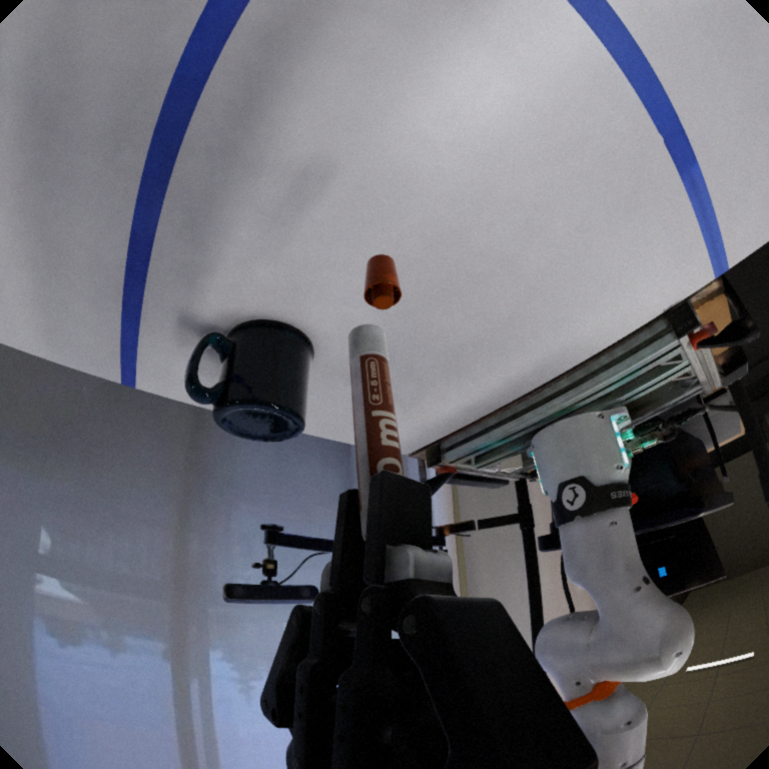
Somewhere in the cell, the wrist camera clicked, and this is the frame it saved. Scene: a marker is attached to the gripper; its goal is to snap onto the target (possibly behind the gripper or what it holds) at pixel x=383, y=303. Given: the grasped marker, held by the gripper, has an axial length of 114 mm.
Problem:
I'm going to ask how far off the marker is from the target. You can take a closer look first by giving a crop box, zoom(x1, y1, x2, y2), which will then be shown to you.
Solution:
zoom(280, 280, 450, 450)
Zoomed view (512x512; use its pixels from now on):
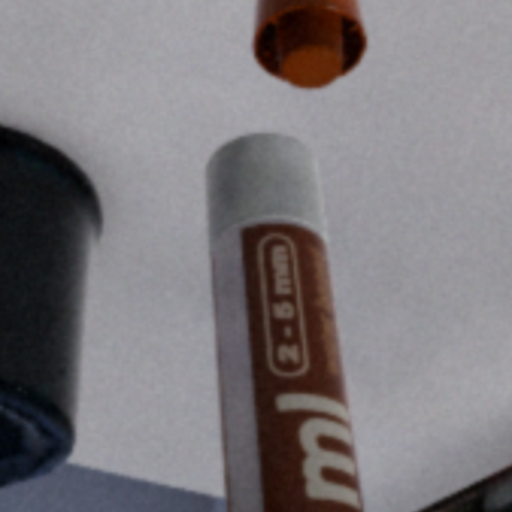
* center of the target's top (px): (311, 70)
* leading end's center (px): (261, 170)
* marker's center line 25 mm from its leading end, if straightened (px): (264, 309)
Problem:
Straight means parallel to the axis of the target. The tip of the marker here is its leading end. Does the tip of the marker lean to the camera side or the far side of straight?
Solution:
It leans to the far side, by 3°.
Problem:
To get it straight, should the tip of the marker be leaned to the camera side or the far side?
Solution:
Lean it 3° to the camera side.
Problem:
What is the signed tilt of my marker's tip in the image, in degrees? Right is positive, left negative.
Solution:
-3°
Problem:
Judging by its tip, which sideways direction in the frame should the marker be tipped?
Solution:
Right
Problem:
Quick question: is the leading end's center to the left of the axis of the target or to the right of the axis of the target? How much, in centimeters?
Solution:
0.83 cm left
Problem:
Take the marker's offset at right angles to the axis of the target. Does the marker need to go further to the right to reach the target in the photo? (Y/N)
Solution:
Y
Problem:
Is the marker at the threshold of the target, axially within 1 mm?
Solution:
no
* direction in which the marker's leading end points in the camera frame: [-0.10, -0.82, 0.56]
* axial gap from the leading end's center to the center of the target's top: 1.30 cm
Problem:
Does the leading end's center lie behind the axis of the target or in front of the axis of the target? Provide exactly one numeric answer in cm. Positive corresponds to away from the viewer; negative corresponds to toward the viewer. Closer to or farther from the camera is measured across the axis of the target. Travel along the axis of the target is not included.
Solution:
0.85
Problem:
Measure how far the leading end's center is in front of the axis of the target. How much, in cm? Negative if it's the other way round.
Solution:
-0.85
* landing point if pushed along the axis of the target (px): (260, 108)
